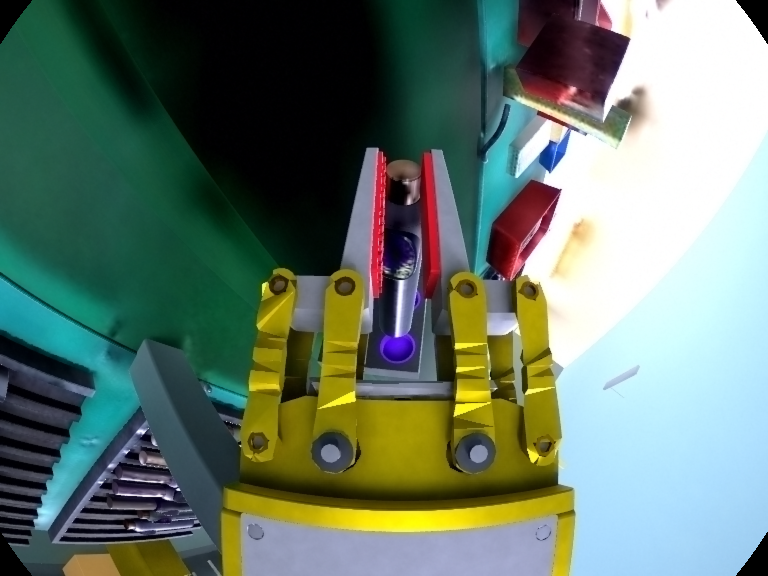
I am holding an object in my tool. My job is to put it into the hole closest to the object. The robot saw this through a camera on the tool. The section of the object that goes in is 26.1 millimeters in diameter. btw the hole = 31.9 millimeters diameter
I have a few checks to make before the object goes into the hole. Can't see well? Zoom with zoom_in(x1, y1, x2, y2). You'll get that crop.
zoom_in(330, 210, 520, 400)
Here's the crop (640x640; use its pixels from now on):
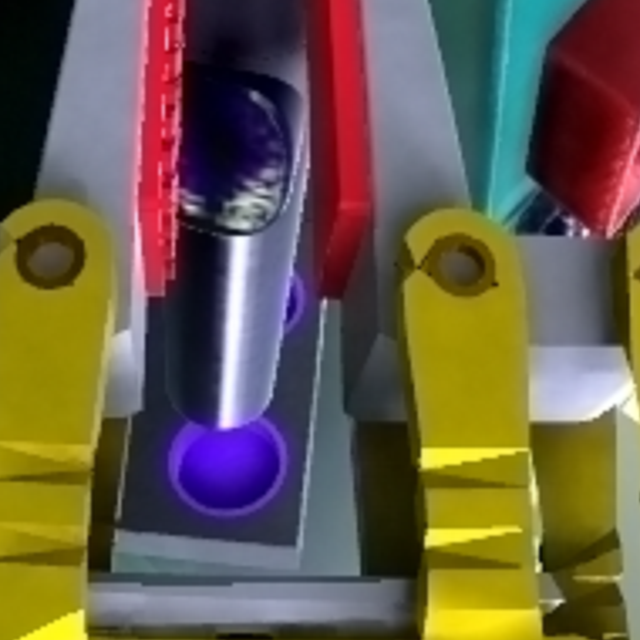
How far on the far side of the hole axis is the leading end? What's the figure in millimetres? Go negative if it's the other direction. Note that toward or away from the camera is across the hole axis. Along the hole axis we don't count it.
-7.7
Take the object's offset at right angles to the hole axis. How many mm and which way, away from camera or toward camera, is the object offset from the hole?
7.7 mm toward the camera.
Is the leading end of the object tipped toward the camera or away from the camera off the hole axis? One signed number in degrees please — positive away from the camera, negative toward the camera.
2
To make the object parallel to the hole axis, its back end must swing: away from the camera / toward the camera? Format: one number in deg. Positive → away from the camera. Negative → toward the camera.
2
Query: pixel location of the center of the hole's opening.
(227, 460)
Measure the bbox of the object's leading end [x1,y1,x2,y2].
[166, 336, 272, 432]
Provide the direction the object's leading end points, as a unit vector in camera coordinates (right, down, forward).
[0.00, 0.54, 0.84]
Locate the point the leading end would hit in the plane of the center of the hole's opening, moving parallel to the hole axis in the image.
(236, 483)
